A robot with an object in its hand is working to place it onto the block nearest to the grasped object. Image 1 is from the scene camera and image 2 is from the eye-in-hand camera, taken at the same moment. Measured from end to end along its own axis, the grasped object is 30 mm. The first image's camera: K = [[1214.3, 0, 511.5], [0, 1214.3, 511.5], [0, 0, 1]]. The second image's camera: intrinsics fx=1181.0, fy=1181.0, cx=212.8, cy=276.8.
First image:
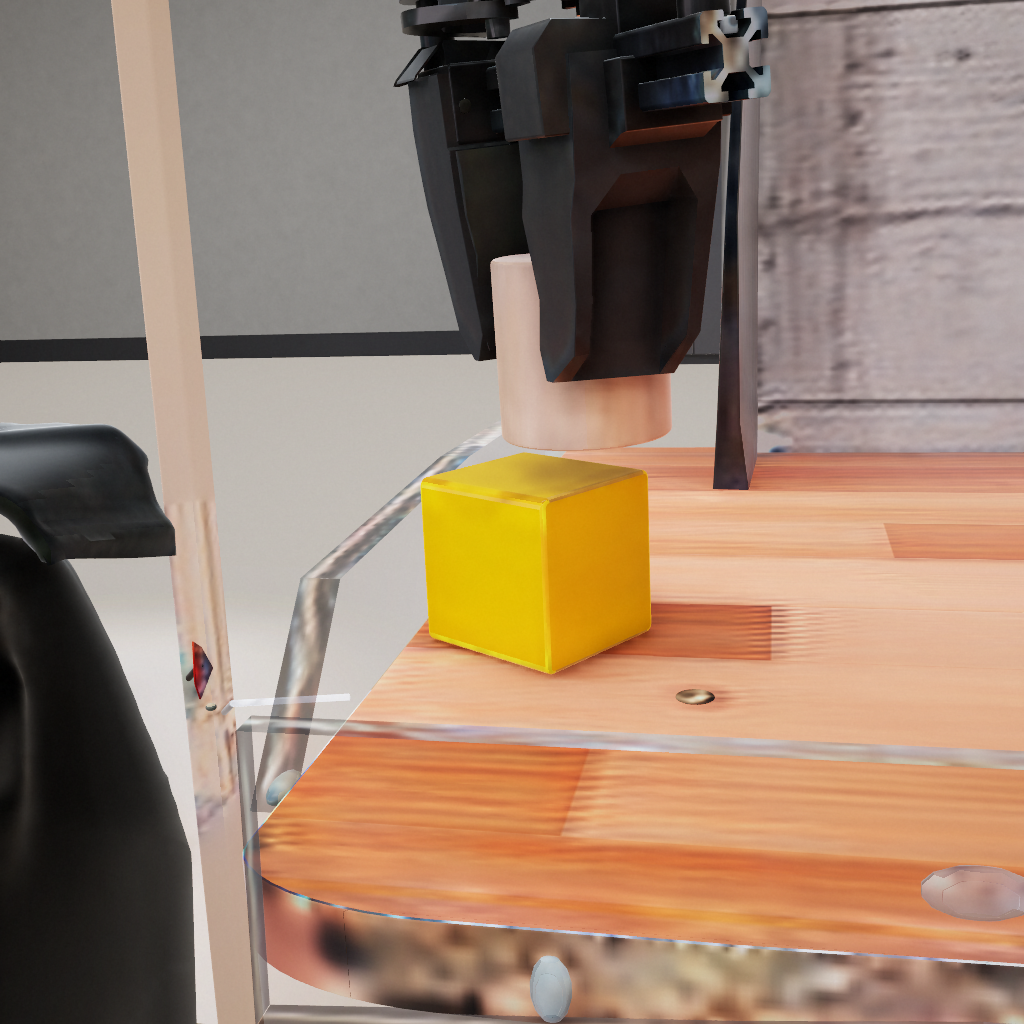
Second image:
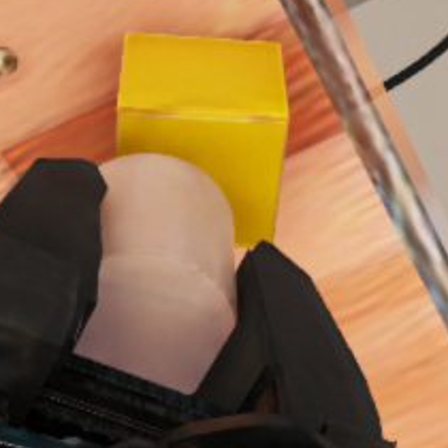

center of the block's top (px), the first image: [533, 473]
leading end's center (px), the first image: [586, 433]
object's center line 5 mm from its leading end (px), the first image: [585, 404]
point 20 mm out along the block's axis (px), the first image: [529, 358]
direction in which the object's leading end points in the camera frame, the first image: [0.06, 0.96, 0.27]
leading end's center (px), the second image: [149, 226]
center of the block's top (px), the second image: [198, 182]
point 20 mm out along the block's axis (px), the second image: [197, 248]
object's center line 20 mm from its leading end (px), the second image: [144, 294]
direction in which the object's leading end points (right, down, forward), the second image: [-0.01, -0.57, 0.82]
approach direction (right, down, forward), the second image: [0.00, -0.59, 0.81]
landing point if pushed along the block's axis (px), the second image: [150, 204]
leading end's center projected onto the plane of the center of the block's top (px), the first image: [587, 473]
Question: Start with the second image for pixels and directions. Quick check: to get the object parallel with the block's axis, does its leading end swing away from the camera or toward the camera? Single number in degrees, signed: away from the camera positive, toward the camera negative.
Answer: -2
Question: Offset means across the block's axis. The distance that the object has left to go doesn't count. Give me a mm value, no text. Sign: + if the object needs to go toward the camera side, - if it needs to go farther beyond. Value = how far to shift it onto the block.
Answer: 5
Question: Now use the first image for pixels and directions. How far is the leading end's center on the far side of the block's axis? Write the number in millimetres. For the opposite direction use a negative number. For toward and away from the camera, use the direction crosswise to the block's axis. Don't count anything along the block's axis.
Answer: -2
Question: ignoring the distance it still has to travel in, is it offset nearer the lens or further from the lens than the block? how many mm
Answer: nearer the lens, 2 mm
